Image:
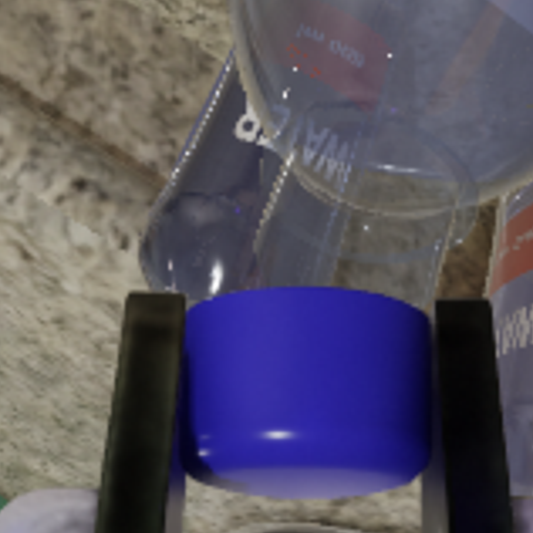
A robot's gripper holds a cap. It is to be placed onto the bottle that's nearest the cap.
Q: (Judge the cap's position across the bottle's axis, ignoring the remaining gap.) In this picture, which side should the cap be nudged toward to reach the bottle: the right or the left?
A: It should be nudged toward the right.

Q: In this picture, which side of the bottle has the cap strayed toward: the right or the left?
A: It has strayed toward the left.

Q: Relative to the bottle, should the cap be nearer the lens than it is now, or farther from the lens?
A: Farther

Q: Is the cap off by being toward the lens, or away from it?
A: Toward the lens, 3.6 mm.

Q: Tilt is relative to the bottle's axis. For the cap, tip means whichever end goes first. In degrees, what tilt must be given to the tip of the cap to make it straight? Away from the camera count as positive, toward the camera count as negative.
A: +13°

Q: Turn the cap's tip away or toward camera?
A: away

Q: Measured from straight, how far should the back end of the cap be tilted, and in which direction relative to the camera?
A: 13°, toward the camera

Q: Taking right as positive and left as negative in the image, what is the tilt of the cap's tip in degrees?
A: -16°
